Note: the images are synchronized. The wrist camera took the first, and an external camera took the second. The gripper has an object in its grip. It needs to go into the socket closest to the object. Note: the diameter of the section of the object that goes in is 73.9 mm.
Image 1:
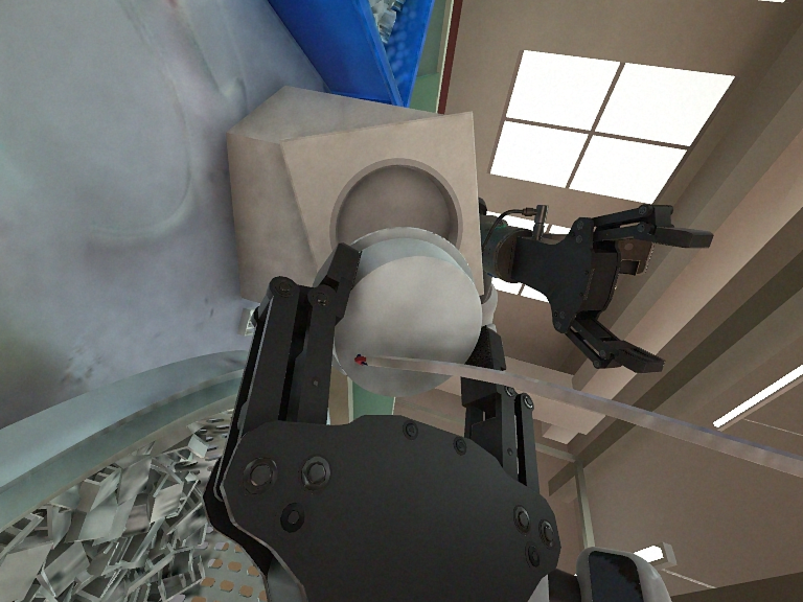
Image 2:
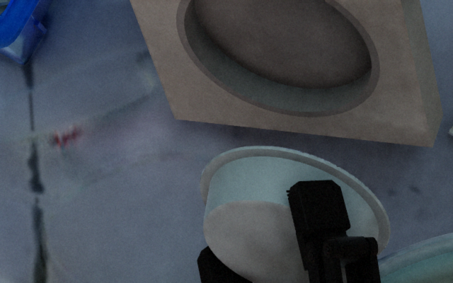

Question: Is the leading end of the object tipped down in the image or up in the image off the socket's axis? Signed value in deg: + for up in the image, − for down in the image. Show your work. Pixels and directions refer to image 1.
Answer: Leading end at (398, 312)
50 mm back along its center line: (445, 377)
If it were straight, that would be at (446, 375)
The difference has a component of 1.8 px down in the image
At about 2.88 px/mm, that's 1.8 / 2.88 = 0.6 mm
Its back end leans asin(0.6 / 50) = 1° that way, so its leading end points up in the image
Final answer: 1

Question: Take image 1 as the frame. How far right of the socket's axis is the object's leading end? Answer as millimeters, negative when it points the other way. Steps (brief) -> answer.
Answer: Leading end at (398, 312), socket at (400, 234)
Gap along the axis ≈ 58.1 mm
Pushed straight in, it lands at (371, 276)
Its miss has a component of 29.5 px left
Scale that way ≈ 1.61 px/mm
Offset = 29.5 / 1.61 = 18.3 mm
Final answer: -18.3

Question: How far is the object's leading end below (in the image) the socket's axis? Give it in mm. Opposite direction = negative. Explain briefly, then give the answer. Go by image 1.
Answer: Leading end at (398, 312), socket at (400, 234)
Gap along the axis ≈ 58.1 mm
Pushed straight in, it lands at (371, 276)
Its miss has a component of 40.5 px down in the image
Scale that way ≈ 1.64 px/mm
Offset = 40.5 / 1.64 = 24.7 mm
Final answer: 24.7
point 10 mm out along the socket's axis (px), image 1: (405, 236)
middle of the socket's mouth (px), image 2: (276, 47)
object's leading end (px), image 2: (295, 206)
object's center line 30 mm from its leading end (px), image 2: (271, 271)
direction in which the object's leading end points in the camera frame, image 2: [0.30, -0.77, 0.56]
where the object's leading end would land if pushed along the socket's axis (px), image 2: (338, 90)
